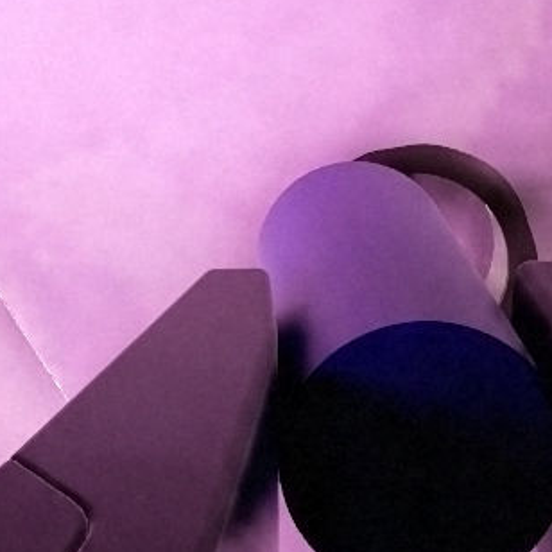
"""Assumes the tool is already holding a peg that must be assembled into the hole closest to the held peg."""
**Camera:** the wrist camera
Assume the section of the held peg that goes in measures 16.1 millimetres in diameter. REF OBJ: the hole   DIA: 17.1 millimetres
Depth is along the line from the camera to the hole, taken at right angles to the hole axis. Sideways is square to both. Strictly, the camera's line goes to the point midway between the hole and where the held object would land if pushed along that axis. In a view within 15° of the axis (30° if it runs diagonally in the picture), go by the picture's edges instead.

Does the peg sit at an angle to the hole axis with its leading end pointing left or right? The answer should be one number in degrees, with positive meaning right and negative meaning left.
0

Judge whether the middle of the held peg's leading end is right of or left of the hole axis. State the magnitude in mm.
4.2 mm left

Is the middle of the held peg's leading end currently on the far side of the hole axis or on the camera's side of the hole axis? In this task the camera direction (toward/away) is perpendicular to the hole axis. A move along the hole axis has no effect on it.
camera's side

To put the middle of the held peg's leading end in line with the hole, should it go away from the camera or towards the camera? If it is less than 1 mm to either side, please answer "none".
away
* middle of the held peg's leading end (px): (352, 254)
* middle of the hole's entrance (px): (411, 268)
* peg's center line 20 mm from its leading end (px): (376, 319)
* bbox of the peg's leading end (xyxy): [256, 160, 449, 346]
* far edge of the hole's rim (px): (445, 355)
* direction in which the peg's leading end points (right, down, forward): [0.02, -0.19, 0.98]
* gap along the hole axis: 7.2 mm
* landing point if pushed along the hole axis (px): (346, 234)
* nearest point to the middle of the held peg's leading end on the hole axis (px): (421, 289)
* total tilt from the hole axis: 1°
